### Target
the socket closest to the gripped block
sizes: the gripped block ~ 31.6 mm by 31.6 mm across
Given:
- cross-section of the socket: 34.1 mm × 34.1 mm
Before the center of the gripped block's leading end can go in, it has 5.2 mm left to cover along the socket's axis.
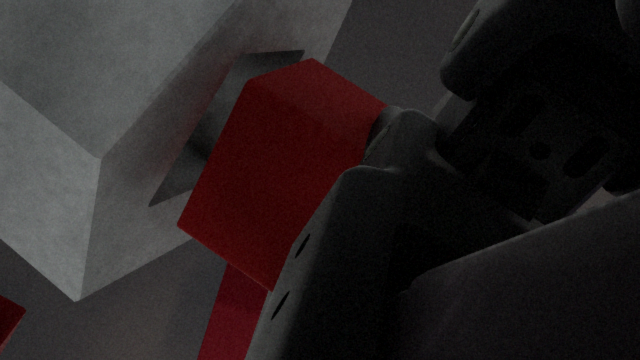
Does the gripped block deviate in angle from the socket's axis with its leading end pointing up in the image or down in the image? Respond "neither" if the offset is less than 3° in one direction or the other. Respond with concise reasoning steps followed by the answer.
Leading end at (247, 137)
10 mm back along its center line: (290, 165)
If it were straight, that would be at (288, 169)
The difference has a component of 4.1 px up in the image
At about 5.32 px/mm, that's 4.1 / 5.32 = 0.8 mm
Its rear end leans asin(0.8 / 10) = 5° that way, so its leading end points down in the image
=> Down

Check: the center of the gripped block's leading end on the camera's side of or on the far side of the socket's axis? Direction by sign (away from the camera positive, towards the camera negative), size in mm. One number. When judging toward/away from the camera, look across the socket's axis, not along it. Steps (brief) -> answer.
Leading end at (247, 137), socket at (231, 123)
Gap along the axis ≈ 5.2 mm
Pushed straight in, it lands at (226, 120)
Its miss has a component of 6.0 px towards the camera
Scale that way ≈ 1.46 px/mm
Offset = 6.0 / 1.46 = 4.1 mm
=> -4.1

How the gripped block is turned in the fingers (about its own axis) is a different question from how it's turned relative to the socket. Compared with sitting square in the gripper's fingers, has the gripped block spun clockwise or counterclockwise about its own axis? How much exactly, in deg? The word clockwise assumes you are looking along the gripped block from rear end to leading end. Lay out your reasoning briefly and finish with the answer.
Across its leading end, its midline runs from (214, 202) to (283, 66)
Square in the fingers, that would run from (208, 205) to (288, 65)
So it's rolled about 9° counterclockwise
=> Counterclockwise, 9°

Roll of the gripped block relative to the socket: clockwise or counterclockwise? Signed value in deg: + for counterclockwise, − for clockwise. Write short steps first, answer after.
Across its leading end, its midline runs from (214, 202) to (283, 66)
Matched to the socket, that would run from (211, 204) to (286, 65)
So it's rolled about 5° counterclockwise
=> +5
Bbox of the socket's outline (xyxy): [145, 49, 306, 208]
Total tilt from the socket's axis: 4°
